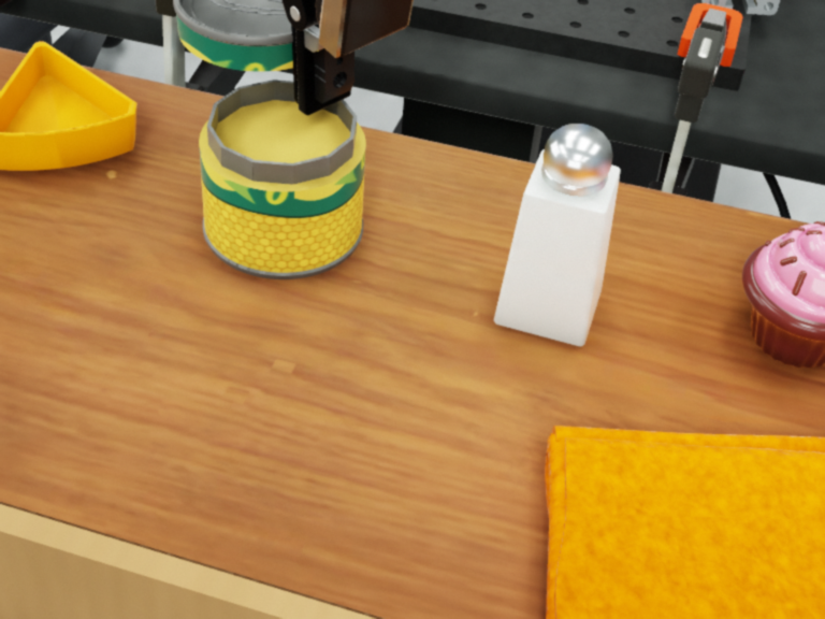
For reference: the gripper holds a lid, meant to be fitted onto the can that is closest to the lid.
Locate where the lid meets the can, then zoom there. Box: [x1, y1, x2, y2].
[100, 0, 460, 360]
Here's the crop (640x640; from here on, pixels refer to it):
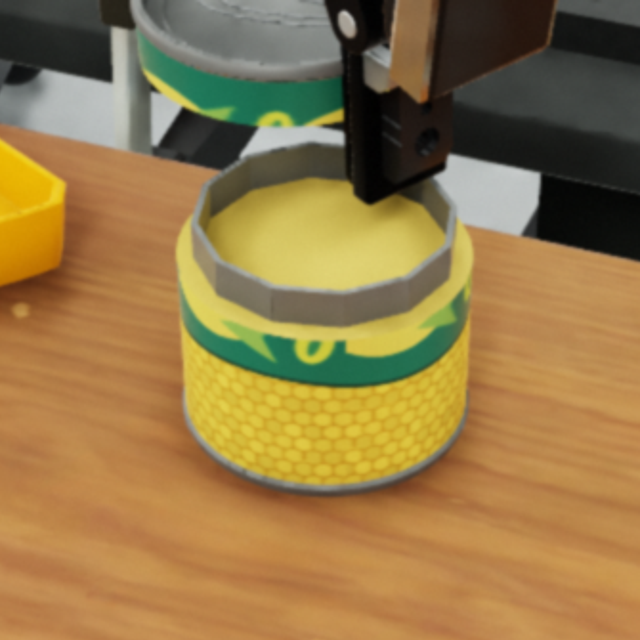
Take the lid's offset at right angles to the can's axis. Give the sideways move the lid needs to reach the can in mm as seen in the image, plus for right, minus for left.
+7.6 mm
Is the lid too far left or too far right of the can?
left
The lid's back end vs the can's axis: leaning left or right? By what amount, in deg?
left, 1°
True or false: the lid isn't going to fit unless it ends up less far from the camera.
True
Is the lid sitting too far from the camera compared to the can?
Yes
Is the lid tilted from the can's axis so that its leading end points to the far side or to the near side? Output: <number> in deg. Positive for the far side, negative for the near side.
0
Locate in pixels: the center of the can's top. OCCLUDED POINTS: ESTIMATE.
[325, 214]
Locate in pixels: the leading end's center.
[286, 46]
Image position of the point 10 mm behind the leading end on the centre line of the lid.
[284, 5]
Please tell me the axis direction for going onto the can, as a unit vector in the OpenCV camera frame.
[-0.07, 0.73, 0.68]
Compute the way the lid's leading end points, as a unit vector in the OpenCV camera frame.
[-0.04, 0.72, 0.69]
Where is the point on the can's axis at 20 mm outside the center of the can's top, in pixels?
[324, 132]
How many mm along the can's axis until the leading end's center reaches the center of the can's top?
19.5 mm
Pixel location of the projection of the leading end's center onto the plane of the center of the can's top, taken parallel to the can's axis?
[288, 124]
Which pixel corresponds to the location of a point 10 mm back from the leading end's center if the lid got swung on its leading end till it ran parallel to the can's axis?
[285, 5]
